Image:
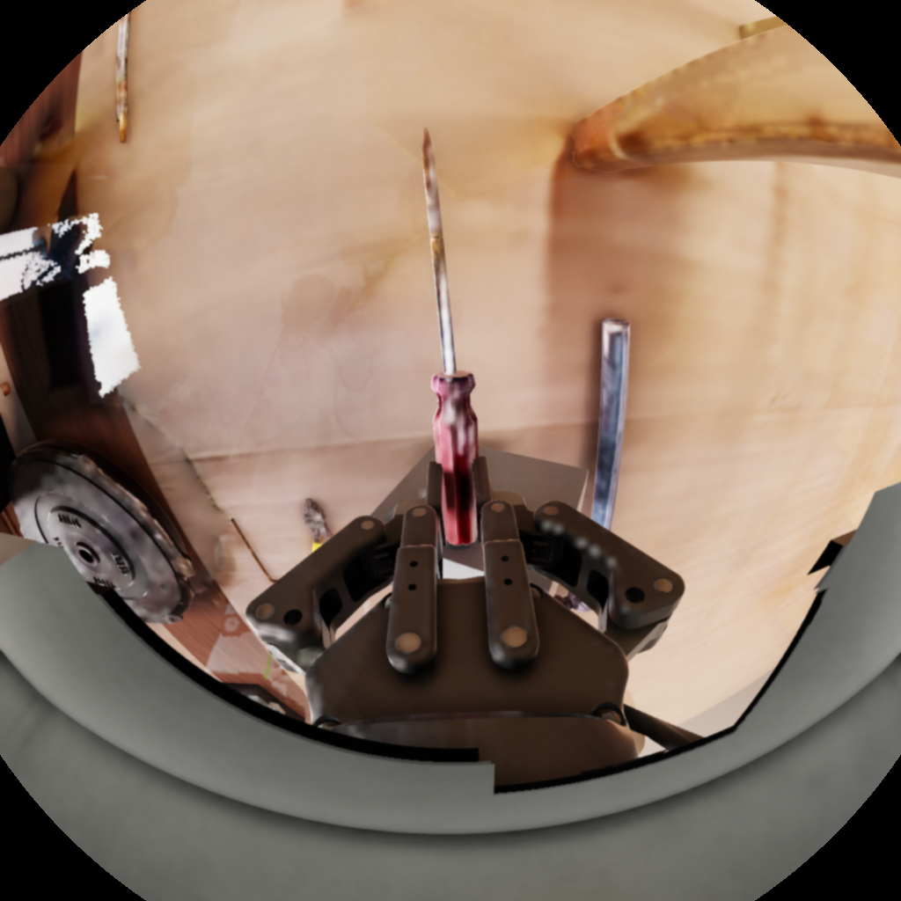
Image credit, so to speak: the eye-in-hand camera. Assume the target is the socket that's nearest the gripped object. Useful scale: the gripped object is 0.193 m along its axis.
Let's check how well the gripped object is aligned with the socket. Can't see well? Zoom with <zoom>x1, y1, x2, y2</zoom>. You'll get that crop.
<zoom>350, 370, 570, 590</zoom>
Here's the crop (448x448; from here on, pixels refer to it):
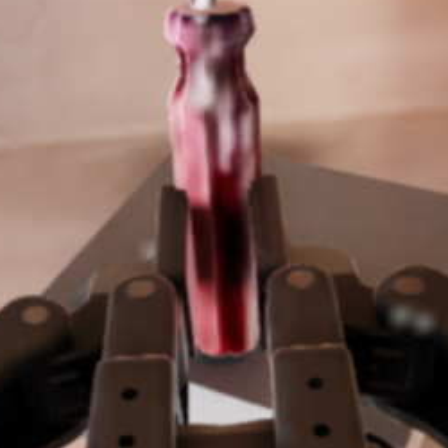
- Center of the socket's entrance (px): [219, 333]
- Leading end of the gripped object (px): [226, 340]
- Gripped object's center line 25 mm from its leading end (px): [221, 255]
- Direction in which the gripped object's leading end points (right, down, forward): [0.07, 0.92, 0.39]
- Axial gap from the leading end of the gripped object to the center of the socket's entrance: 3 mm
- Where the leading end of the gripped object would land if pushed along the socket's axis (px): [227, 348]

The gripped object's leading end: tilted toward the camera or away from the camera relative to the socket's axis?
Toward

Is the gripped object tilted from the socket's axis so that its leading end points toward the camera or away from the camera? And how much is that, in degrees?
11 deg toward

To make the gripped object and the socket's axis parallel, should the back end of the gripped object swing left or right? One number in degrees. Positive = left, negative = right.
1

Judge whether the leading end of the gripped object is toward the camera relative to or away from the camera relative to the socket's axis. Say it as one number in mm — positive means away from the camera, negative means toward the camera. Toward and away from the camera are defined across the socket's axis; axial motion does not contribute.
-5

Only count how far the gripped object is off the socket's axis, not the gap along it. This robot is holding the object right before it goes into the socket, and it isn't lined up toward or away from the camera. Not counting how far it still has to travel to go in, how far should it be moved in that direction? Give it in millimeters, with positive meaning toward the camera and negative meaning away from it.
-5 mm
